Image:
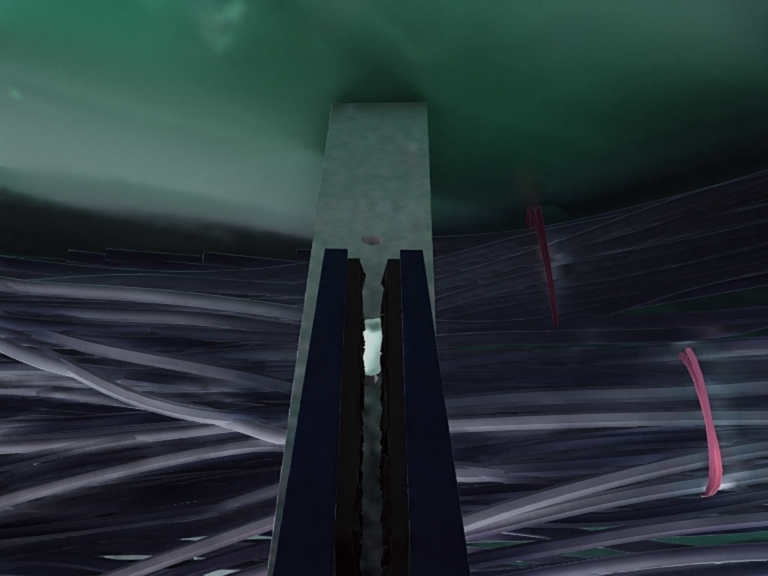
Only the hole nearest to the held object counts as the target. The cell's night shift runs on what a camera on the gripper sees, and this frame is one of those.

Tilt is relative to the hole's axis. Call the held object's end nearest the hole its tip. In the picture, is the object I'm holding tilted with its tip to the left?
Yes

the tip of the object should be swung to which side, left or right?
right

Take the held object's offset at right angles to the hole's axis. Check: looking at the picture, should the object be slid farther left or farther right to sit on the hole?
Farther left
